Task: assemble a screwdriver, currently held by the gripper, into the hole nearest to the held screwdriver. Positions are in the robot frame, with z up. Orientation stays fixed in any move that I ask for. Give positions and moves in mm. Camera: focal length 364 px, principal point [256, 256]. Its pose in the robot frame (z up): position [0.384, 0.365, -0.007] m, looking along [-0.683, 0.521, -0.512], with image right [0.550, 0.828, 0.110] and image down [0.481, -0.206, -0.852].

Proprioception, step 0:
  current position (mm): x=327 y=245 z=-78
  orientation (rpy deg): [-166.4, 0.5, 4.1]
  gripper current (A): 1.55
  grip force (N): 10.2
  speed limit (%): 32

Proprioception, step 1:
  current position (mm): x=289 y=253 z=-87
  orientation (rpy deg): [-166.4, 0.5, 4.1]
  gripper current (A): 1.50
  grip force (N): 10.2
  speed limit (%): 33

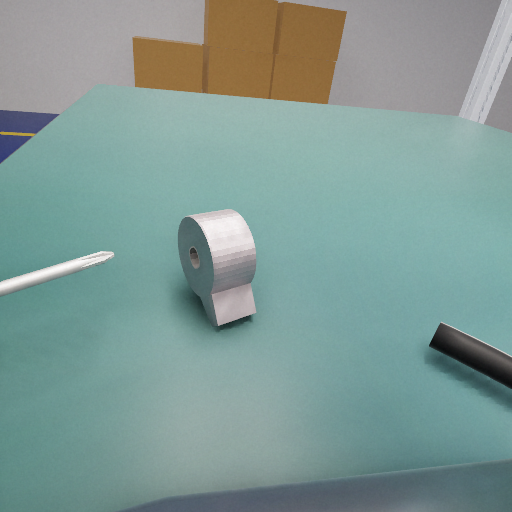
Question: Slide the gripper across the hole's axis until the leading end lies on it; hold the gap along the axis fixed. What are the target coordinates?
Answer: x=288 y=253 z=-97
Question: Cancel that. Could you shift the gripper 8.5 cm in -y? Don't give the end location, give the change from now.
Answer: x=0 y=-85 z=0
